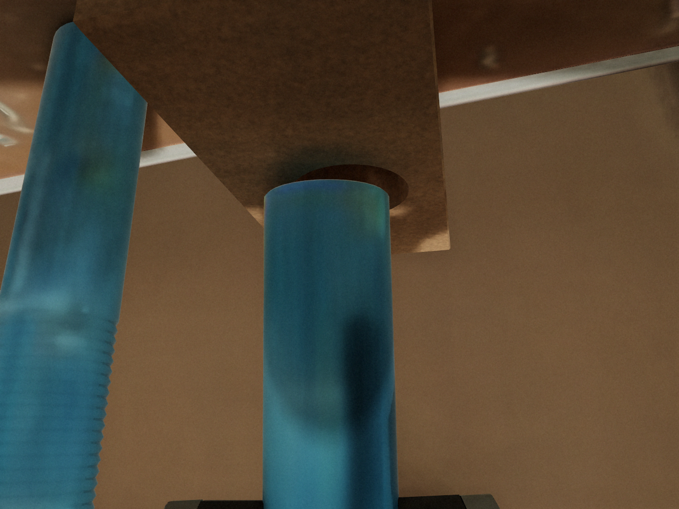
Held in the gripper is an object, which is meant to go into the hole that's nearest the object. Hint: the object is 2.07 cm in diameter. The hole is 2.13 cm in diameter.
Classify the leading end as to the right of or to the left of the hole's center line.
left
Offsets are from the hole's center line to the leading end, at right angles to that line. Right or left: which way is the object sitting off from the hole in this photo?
left
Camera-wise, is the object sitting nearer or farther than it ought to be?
nearer
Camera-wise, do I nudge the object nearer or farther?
farther
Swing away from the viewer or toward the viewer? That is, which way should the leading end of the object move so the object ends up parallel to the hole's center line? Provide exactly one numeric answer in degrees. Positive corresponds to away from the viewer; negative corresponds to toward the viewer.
11
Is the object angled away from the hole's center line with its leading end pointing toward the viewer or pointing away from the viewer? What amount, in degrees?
toward, 11 degrees
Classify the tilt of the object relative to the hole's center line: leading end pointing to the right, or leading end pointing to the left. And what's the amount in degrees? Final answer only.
0 degrees
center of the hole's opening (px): x=349, y=193
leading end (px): x=326, y=196
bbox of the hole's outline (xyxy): [290, 164, 408, 217]
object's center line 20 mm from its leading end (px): x=328, y=317
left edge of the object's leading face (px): x=264, y=197
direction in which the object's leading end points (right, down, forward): [-0.02, -0.99, 0.16]
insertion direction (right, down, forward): [-0.01, -0.94, 0.34]
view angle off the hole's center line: 64 degrees
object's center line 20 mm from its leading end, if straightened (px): x=327, y=313
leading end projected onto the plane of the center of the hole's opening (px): x=326, y=176
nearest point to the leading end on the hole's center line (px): x=349, y=212
